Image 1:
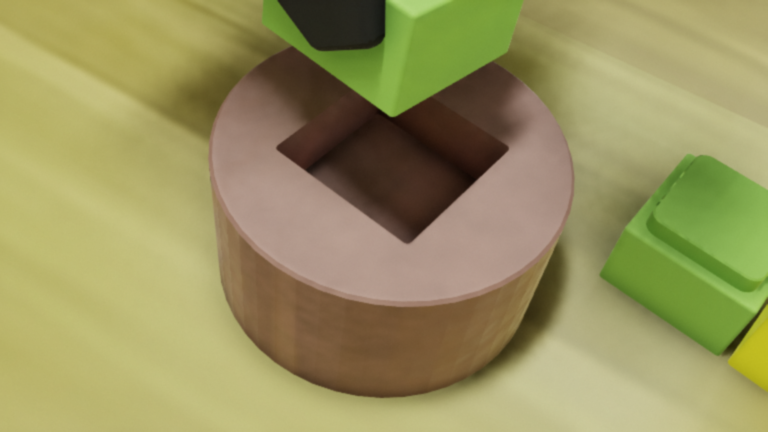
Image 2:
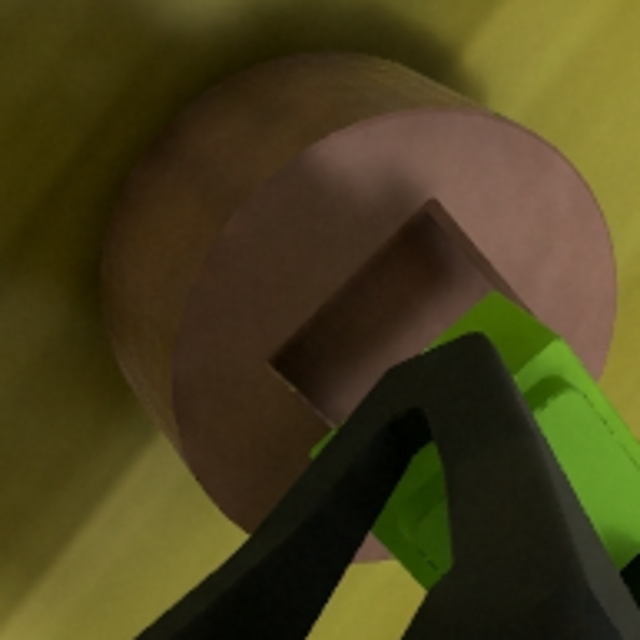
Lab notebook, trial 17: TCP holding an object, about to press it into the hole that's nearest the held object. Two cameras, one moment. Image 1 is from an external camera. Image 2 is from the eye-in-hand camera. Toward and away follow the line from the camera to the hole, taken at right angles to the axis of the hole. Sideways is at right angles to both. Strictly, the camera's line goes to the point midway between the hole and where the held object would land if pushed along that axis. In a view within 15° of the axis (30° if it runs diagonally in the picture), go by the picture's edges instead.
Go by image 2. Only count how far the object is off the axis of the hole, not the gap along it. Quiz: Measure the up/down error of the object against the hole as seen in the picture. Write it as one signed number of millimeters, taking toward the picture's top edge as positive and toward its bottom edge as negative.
-5.5 mm

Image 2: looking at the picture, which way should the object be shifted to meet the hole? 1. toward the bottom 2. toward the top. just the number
2

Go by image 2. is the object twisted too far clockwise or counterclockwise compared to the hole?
clockwise

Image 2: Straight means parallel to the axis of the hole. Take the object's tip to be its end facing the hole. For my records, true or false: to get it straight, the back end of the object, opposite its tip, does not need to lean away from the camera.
False

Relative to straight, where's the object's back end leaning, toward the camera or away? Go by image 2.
It's leaning toward the camera.
